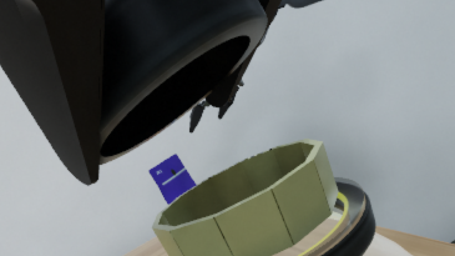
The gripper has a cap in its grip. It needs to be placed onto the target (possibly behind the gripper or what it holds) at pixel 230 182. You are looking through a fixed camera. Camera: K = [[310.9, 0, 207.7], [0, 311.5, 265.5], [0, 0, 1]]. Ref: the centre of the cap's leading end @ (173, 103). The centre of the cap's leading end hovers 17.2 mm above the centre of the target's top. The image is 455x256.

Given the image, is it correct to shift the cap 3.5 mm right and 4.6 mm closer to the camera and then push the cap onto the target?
No. Swing the cap's top 8° right and 6° closer to the camera, pivoting on its lower end. Then make that move, and slide it straight on.
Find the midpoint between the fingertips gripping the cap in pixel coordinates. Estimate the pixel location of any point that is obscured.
(158, 136)
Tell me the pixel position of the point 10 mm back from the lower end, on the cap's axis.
(140, 52)
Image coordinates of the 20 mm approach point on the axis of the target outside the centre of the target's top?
(182, 75)
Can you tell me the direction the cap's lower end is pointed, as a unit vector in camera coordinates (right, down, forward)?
[0.57, 0.78, 0.27]
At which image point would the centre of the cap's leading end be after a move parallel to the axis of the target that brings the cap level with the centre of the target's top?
(213, 186)
